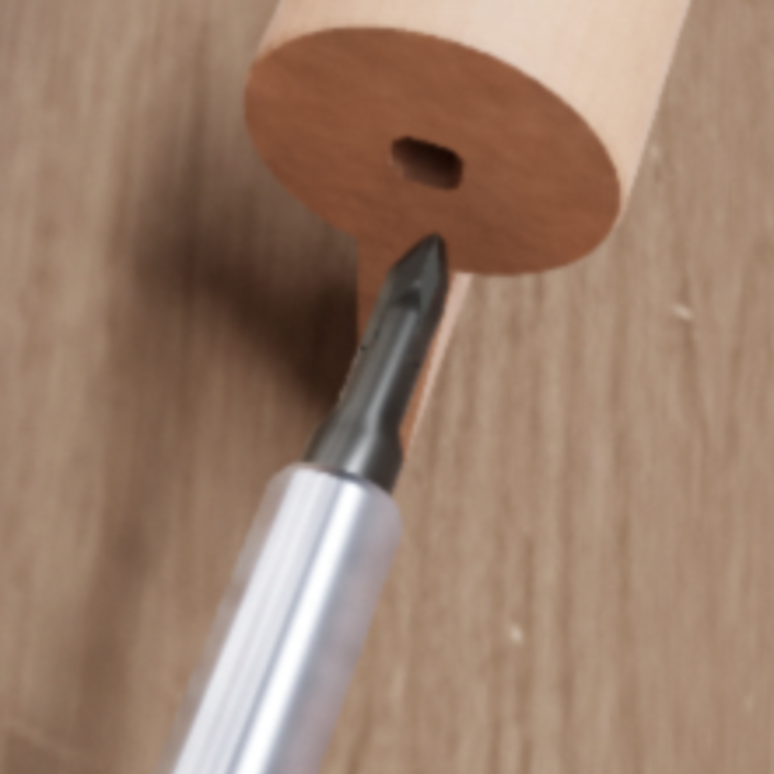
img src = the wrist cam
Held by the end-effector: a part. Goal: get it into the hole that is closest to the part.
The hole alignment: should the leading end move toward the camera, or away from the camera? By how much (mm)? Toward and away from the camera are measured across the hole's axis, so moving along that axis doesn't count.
away, 3 mm

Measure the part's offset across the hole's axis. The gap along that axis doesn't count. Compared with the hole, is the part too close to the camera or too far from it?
Too close

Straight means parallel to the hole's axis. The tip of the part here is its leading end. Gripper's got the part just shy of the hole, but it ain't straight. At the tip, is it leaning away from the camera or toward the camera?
Away

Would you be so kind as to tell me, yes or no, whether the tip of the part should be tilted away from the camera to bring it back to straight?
No

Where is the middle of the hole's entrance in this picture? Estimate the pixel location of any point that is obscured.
[426, 164]

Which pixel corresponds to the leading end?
[435, 238]

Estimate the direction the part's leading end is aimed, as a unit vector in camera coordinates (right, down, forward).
[0.35, -0.84, 0.41]

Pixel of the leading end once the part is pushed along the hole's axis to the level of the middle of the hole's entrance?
[467, 151]
